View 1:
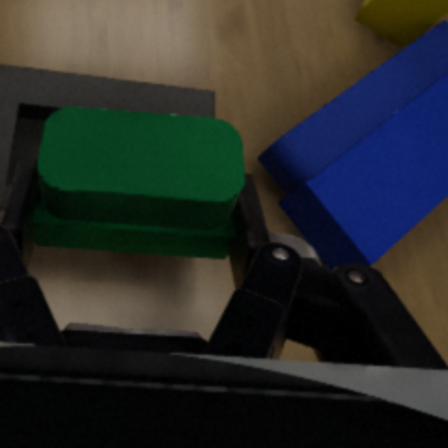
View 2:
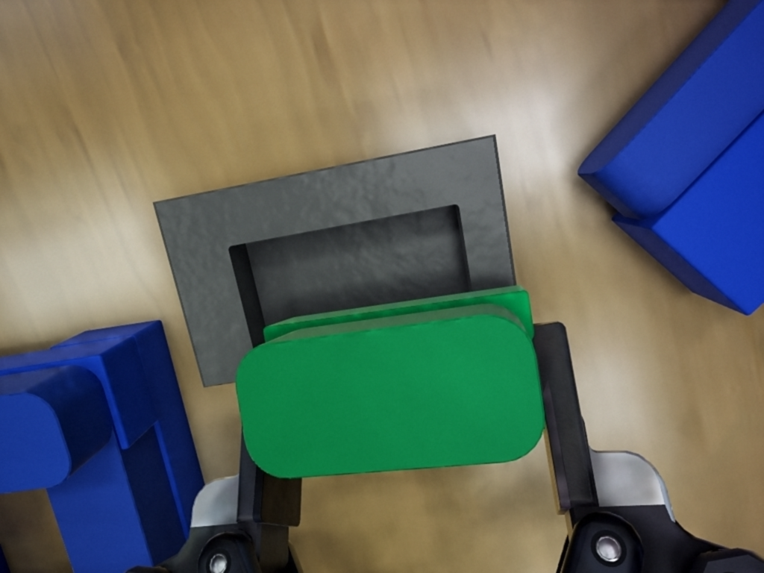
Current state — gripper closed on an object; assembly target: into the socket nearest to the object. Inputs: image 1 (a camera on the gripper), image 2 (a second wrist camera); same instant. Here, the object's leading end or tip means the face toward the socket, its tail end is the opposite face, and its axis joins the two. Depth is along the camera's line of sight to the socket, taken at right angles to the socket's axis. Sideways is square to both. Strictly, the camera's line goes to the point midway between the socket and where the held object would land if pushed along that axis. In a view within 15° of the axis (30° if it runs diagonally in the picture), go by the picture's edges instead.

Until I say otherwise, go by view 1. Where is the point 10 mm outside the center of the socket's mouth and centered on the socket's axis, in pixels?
(103, 144)
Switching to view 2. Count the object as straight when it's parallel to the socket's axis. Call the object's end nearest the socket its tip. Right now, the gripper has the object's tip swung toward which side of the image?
Right
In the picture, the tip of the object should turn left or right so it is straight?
left
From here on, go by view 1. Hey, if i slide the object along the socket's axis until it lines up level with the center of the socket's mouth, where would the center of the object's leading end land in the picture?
(129, 214)
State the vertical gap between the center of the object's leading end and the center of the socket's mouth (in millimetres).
8.3 mm
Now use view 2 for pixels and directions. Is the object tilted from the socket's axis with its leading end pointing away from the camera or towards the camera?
away
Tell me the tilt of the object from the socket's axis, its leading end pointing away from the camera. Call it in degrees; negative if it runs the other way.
6.3
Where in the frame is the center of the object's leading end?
(409, 359)
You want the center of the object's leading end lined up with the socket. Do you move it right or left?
left
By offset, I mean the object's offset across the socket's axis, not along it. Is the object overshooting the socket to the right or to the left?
right
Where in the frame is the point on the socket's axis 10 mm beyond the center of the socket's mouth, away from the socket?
(347, 291)
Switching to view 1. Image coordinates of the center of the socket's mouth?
(100, 153)
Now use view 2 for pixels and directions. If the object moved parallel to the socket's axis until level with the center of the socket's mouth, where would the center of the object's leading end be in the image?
(410, 349)
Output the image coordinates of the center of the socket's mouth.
(352, 283)
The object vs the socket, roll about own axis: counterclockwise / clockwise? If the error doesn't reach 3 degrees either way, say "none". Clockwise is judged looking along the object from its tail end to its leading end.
none
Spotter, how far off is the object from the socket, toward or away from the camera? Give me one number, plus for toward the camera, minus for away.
-14.2 mm
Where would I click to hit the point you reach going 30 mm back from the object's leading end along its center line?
(389, 388)
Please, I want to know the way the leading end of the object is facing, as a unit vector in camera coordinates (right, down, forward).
[0.20, -0.07, 0.98]
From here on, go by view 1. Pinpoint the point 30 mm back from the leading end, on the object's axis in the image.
(140, 167)
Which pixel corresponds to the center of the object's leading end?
(133, 208)
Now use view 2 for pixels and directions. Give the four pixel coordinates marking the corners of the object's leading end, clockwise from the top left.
(290, 317), (522, 284), (539, 404), (308, 426)
